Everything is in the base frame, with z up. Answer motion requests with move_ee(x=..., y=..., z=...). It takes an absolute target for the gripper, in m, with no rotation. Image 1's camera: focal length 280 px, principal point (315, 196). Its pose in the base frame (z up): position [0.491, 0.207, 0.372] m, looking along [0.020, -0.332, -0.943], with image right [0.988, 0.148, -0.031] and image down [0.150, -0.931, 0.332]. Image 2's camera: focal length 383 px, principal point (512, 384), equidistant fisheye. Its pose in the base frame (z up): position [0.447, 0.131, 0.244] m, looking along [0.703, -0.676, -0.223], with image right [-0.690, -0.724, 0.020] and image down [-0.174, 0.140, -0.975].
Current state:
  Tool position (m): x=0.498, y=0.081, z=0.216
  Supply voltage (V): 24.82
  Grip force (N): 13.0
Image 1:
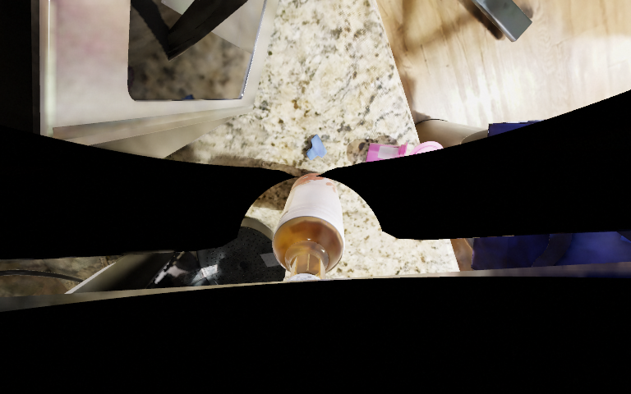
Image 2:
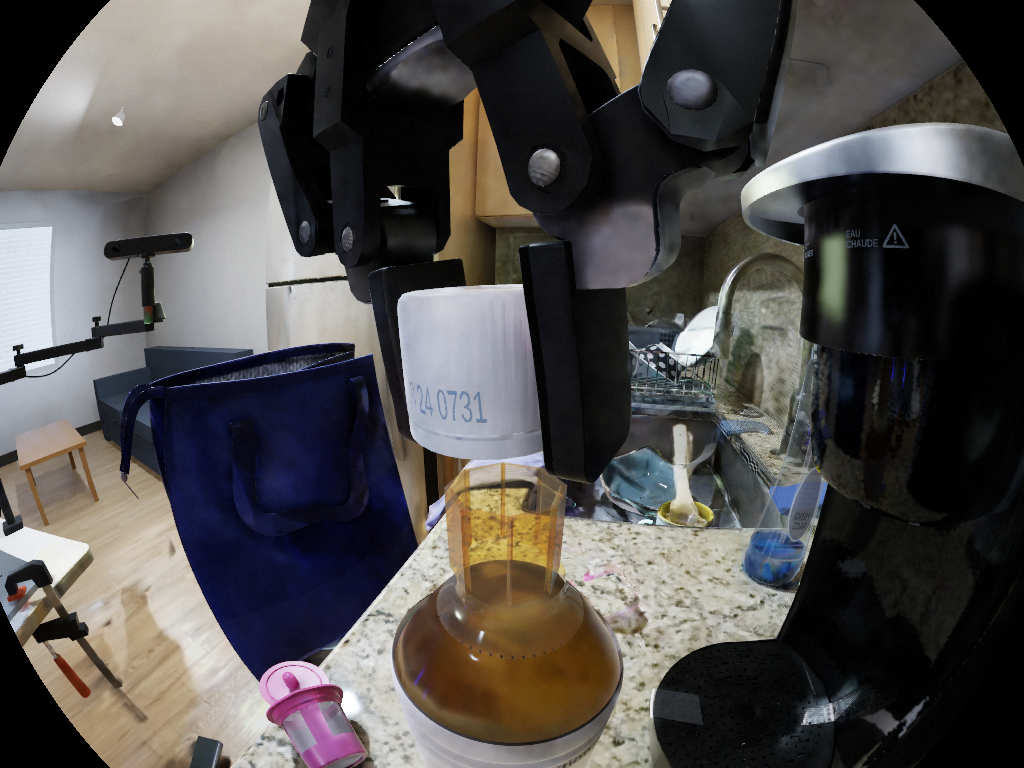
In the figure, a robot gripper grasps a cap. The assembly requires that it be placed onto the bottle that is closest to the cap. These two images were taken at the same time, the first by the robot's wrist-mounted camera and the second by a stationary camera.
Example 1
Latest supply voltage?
24.82 V
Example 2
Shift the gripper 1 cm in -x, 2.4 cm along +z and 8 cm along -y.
move_ee(x=0.488, y=0.001, z=0.240)
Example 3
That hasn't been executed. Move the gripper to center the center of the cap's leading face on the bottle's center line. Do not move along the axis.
move_ee(x=0.499, y=0.076, z=0.216)
